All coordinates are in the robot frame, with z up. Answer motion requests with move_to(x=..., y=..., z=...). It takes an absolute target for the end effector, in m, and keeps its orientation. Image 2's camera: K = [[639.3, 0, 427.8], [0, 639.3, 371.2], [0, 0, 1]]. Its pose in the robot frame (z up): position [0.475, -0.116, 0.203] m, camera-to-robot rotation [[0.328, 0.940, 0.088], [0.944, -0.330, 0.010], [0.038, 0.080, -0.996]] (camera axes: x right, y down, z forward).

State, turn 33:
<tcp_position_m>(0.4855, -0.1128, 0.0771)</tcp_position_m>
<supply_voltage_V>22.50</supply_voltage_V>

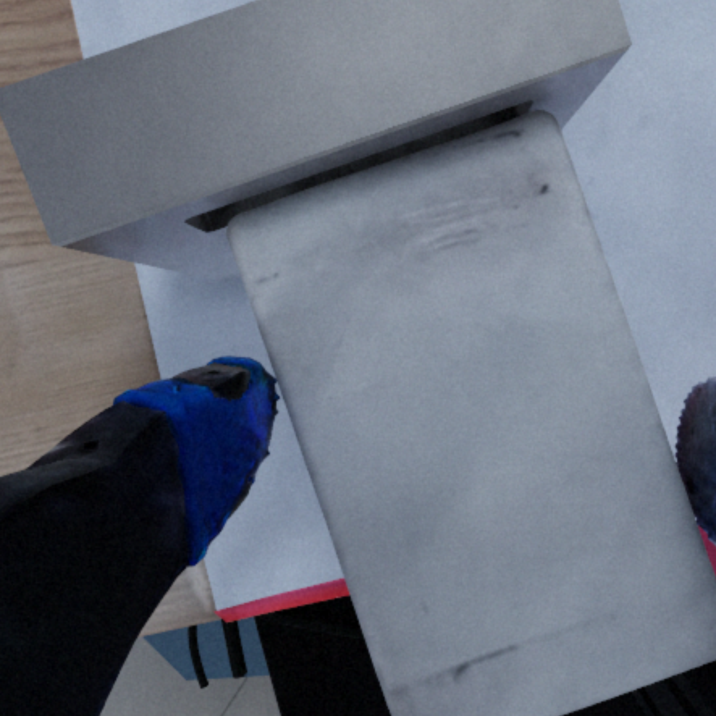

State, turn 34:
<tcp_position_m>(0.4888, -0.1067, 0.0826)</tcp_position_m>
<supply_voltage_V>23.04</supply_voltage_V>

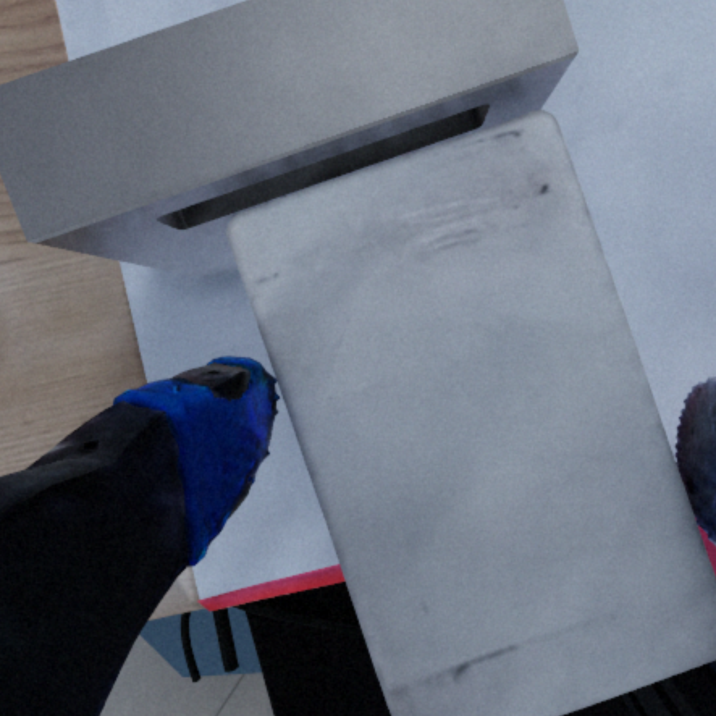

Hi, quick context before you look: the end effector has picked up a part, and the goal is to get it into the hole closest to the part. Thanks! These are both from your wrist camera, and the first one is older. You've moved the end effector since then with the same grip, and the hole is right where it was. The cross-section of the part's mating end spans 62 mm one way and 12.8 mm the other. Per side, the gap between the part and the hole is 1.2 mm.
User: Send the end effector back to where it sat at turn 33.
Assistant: move_to(x=0.4855, y=-0.1128, z=0.0771)
